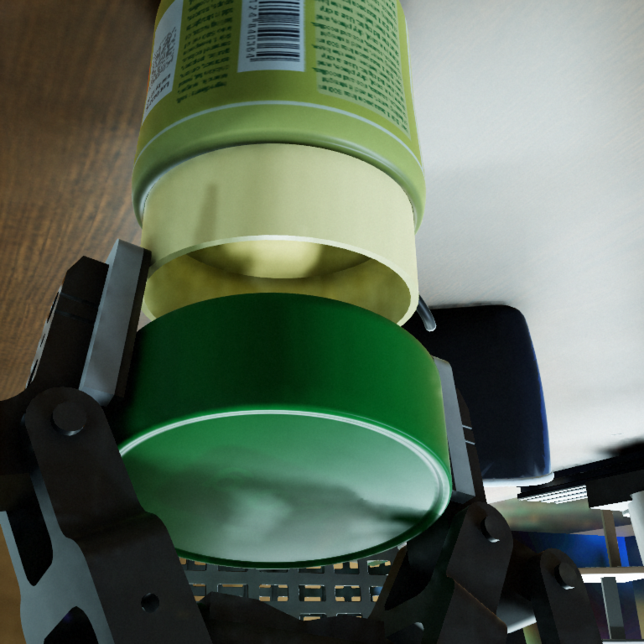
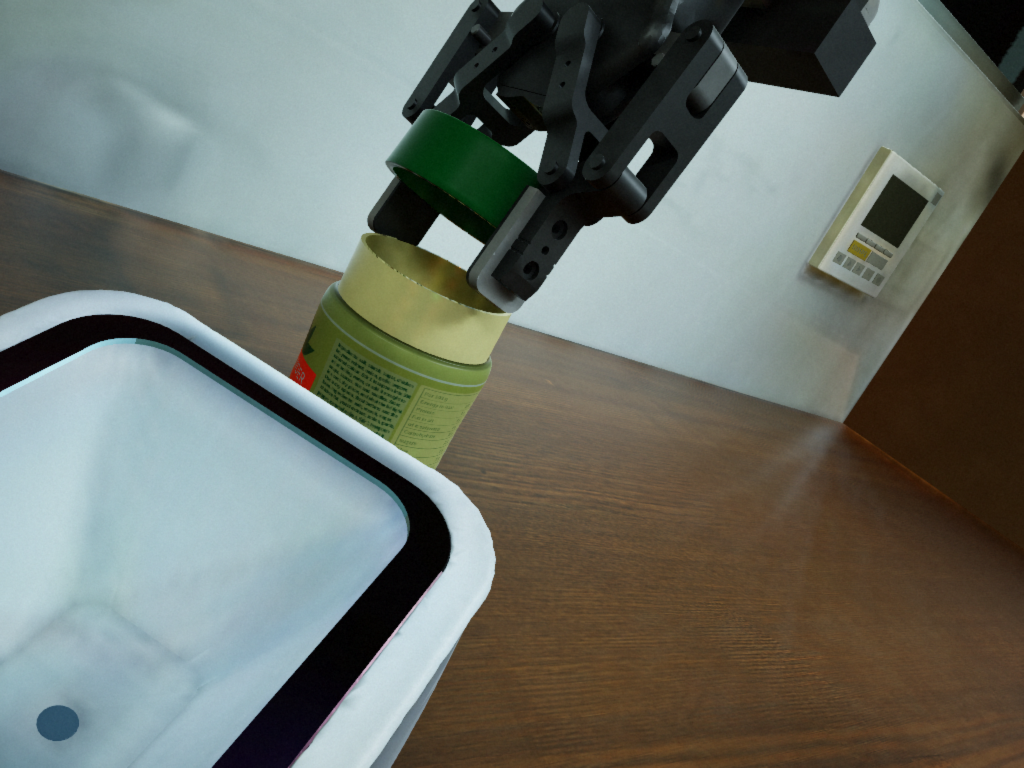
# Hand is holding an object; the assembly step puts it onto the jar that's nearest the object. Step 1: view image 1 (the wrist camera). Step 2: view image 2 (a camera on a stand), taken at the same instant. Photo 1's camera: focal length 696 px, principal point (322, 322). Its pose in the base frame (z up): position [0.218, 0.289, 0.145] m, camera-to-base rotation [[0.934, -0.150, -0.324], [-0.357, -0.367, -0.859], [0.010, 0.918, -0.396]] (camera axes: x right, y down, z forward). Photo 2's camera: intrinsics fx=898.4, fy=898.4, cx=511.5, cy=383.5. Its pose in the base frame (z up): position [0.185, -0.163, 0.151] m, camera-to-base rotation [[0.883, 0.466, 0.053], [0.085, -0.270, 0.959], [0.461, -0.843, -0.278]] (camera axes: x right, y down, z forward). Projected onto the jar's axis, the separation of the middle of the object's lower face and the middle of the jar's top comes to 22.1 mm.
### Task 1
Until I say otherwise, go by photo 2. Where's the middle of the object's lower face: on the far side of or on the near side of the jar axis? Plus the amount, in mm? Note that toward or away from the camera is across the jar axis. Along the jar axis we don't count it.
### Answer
0.3 mm to the near side
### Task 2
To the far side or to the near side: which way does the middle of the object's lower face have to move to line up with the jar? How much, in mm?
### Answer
0.3 mm to the far side
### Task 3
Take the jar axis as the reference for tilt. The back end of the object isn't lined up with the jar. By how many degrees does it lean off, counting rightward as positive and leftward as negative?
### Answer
+8°
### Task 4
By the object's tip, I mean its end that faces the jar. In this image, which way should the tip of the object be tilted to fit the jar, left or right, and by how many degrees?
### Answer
Right, 8 degrees
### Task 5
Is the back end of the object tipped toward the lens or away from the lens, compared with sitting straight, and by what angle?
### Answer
Away from the lens, 15°
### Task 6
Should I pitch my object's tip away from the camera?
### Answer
Yes.
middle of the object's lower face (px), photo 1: (276, 402)
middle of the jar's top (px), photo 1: (278, 306)
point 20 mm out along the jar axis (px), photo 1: (277, 393)
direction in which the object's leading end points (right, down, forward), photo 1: [-0.02, -0.76, 0.64]
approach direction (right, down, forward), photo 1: [-0.01, -0.92, 0.40]
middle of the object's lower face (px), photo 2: (464, 219)
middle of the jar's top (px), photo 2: (438, 273)
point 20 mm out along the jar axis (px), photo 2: (462, 224)
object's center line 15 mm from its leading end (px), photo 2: (488, 184)
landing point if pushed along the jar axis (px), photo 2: (437, 273)
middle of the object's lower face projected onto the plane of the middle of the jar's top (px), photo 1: (277, 306)
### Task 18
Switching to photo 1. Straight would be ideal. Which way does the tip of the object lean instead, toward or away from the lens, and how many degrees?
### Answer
Away from the lens, 17°
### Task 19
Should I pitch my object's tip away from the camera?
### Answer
No.
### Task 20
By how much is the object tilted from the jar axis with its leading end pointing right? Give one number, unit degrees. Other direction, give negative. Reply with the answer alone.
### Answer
0
